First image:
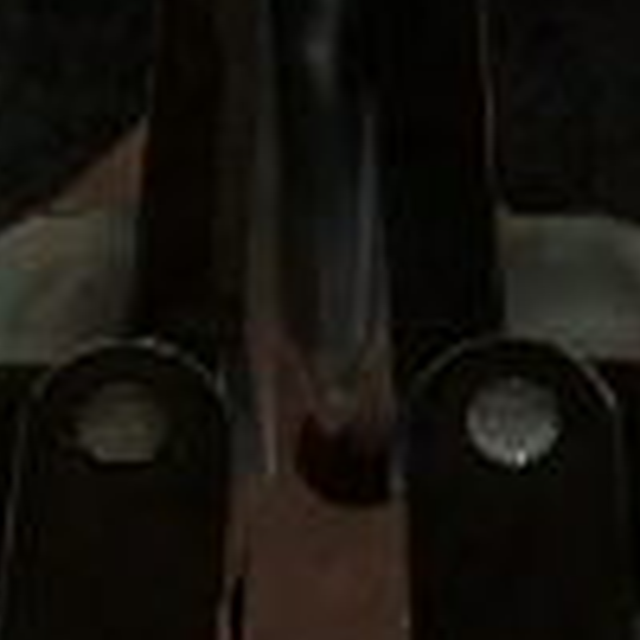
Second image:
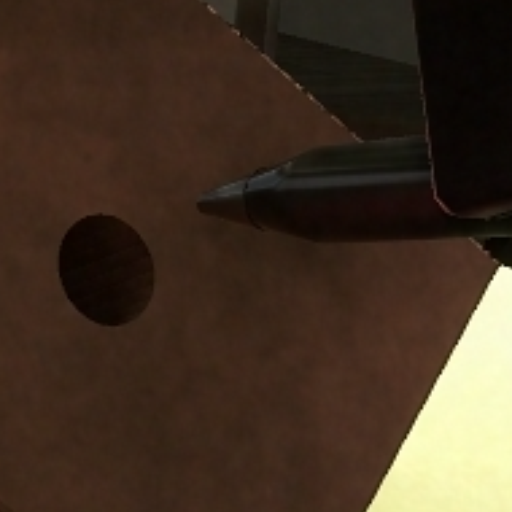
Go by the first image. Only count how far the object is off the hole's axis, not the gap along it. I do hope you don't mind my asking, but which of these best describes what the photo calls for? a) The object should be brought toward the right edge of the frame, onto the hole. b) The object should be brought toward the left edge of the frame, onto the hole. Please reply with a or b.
a
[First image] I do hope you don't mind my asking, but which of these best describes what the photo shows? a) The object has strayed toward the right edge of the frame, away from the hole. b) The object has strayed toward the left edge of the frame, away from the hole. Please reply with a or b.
b
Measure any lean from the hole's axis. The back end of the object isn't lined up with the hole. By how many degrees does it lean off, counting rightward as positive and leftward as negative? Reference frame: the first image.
-8°
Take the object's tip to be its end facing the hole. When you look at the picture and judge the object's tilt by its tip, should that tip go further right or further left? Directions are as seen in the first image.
The tip should go further left.
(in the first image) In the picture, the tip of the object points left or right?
right
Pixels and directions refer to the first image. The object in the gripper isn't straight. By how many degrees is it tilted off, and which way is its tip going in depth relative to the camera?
8°, tip toward the camera
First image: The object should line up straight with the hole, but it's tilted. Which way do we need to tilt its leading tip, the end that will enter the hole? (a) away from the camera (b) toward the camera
a
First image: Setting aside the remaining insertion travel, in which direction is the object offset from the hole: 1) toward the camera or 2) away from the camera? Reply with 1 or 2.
1
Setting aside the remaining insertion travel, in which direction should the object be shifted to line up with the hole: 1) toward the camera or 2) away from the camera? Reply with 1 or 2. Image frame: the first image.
2
